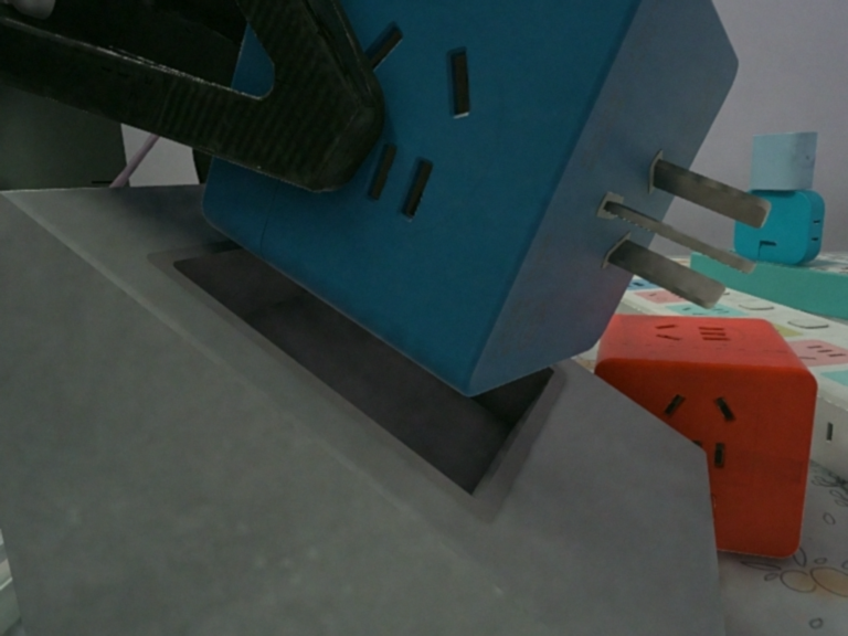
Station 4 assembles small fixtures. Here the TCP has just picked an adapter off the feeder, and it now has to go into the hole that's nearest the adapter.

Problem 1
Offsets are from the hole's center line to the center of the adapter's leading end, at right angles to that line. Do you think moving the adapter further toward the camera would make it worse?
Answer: Yes

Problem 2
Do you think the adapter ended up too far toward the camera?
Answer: Yes

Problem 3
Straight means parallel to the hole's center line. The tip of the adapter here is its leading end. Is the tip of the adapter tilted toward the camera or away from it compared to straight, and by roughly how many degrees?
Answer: Toward the camera, 4.2°

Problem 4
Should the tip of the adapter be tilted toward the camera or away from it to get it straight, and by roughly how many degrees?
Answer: Away from the camera, 4.2°

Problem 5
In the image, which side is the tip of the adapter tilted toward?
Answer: Right

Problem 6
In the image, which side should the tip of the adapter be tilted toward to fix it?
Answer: Left
